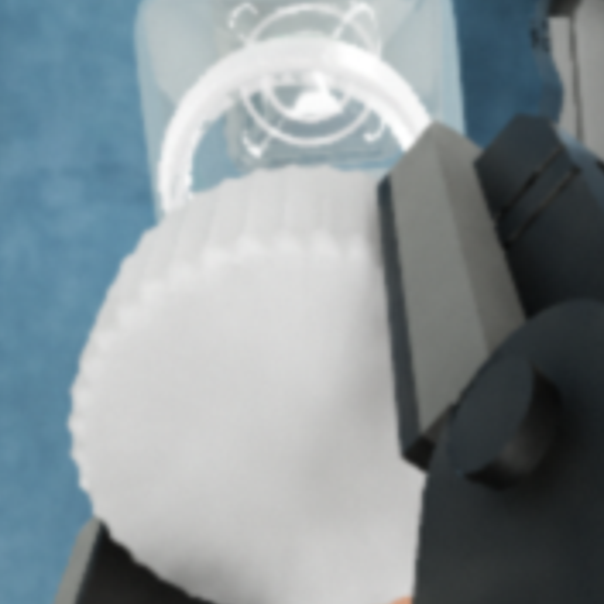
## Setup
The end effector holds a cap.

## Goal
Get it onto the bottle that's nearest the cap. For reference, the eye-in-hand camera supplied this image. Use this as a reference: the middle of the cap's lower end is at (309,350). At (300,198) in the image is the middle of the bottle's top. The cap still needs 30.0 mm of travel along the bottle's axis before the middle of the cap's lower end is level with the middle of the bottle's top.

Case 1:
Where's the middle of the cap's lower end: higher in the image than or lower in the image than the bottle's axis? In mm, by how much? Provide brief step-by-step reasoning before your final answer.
Leading end at (309,350), bottle at (300,198)
Gap along the axis ≈ 30.0 mm
Pushed straight on, it lands at (311,263)
Its miss has a component of 65.1 px down in the image
Scale that way ≈ 8.23 px/mm
Offset = 65.1 / 8.23 = 7.9 mm
=> Lower, 7.9 mm

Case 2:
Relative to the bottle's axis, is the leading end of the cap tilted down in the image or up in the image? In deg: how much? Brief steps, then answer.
Leading end at (309,350)
10 mm back along its center line: (305,418)
If it were straight, that would be at (308,393)
The difference has a component of 25.7 px down in the image
At about 11.91 px/mm, that's 25.7 / 11.91 = 2.2 mm
Its back end leans asin(2.2 / 10) = 13° that way, so its leading end points up in the image
=> Up, 13°

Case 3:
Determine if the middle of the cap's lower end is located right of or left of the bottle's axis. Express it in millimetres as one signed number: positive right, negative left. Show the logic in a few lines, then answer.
Leading end at (309,350), bottle at (300,198)
Gap along the axis ≈ 30.0 mm
Pushed straight on, it lands at (311,263)
Its miss has a component of 11.3 px right
Scale that way ≈ 8.42 px/mm
Offset = 11.3 / 8.42 = 1.3 mm
=> 1.3

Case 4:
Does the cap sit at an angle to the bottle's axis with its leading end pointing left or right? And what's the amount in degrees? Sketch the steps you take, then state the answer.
Leading end at (309,350)
10 mm back along its center line: (305,418)
If it were straight, that would be at (308,393)
The difference has a component of 3.5 px left
At about 12.45 px/mm, that's 3.5 / 12.45 = 0.3 mm
Its back end leans asin(0.3 / 10) = 2° that way, so its leading end points right
=> Right, 2°

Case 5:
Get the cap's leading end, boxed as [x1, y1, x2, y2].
[103, 160, 512, 516]

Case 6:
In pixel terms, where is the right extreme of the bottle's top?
(427,196)

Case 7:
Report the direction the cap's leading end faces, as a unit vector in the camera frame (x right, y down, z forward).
[-0.04, -0.33, 0.94]

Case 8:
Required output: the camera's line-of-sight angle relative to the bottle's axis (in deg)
11°

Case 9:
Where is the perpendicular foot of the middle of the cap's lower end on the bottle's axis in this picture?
(293,265)
